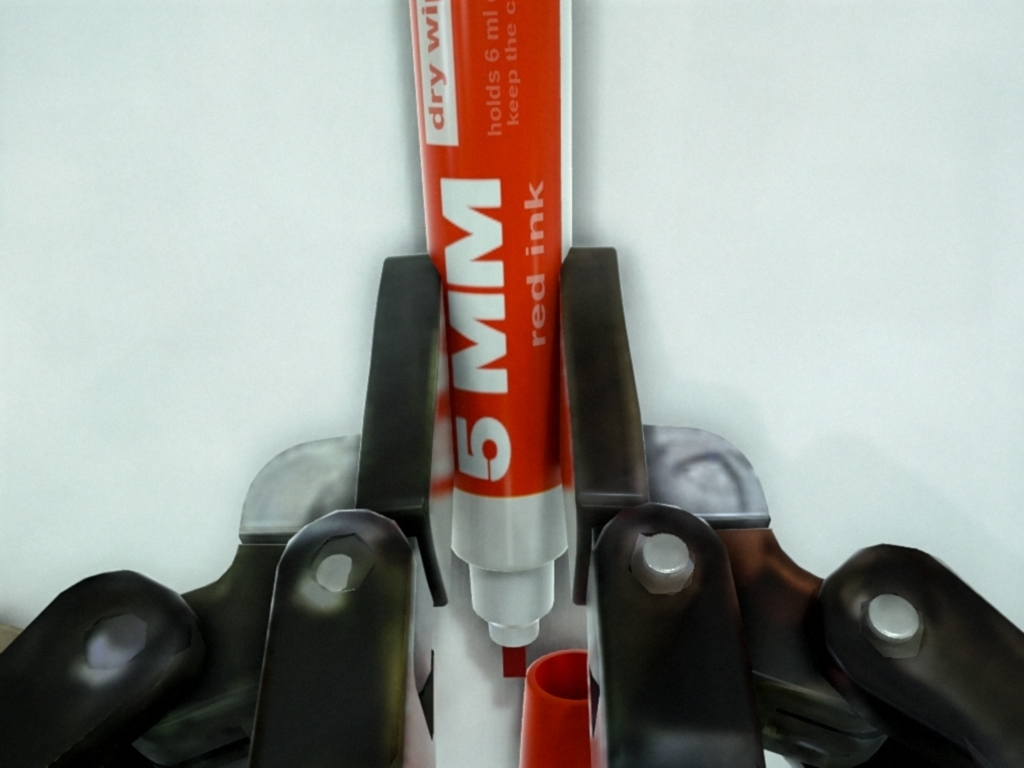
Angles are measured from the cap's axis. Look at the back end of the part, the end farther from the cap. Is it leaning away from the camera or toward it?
Toward it
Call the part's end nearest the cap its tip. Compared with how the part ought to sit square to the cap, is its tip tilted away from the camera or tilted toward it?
Away from the camera
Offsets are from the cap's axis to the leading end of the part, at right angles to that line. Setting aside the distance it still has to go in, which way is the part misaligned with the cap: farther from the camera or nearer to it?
Nearer
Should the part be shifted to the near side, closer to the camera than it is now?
No
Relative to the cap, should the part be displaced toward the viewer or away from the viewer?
Away from the viewer
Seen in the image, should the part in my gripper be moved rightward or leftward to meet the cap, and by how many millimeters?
Rightward, 8.7 mm
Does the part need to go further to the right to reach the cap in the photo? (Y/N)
Y
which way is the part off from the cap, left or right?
left
